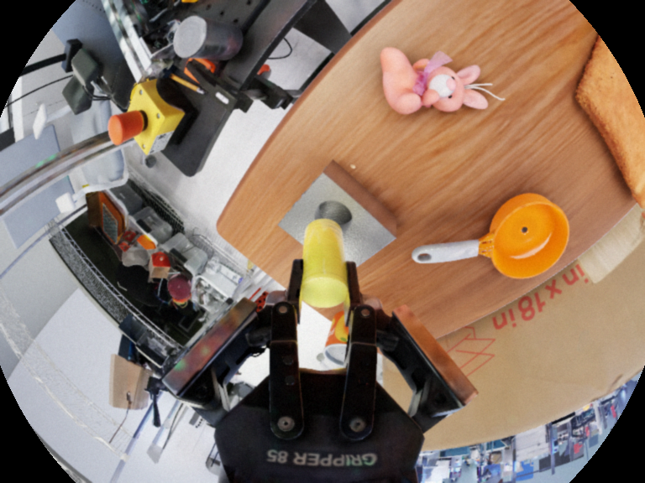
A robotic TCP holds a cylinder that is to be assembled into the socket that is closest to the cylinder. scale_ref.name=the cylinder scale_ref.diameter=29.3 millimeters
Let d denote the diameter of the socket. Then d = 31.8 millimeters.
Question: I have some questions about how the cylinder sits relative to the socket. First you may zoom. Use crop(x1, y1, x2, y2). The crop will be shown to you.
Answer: crop(220, 170, 370, 320)
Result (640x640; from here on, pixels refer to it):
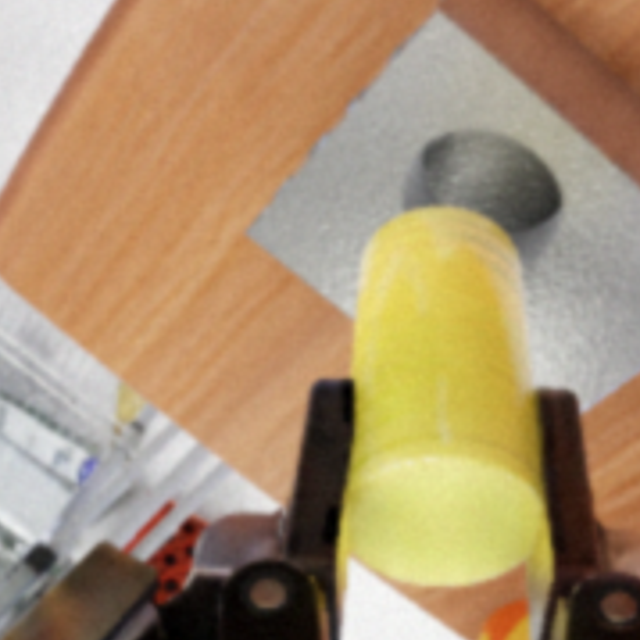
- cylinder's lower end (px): (440, 271)
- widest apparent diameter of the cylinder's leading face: 159 px
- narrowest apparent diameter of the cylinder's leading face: 127 px
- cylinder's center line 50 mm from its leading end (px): (442, 476)
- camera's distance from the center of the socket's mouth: 19.7 cm
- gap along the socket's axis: 16.8 mm
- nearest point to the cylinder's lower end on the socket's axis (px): (461, 248)
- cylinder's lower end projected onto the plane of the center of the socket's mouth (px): (461, 225)
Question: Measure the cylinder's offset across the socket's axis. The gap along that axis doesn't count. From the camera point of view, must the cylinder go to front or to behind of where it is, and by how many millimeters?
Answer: To front, 6.5 mm
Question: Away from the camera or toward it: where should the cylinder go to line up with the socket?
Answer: Toward it
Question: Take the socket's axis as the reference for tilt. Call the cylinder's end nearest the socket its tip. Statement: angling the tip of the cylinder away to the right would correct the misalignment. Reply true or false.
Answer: true
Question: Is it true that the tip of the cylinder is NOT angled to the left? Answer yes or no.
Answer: no
